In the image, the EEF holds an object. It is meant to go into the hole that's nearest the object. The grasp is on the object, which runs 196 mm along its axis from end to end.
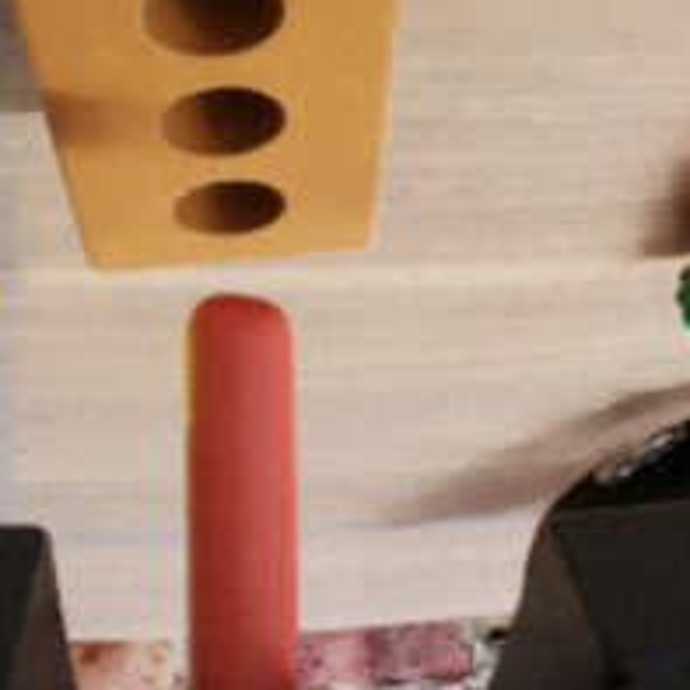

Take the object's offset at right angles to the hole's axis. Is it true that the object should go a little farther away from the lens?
Yes

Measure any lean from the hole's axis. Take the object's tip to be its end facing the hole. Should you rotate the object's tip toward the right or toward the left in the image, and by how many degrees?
Toward the left, 8°

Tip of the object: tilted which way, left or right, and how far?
8° to the right
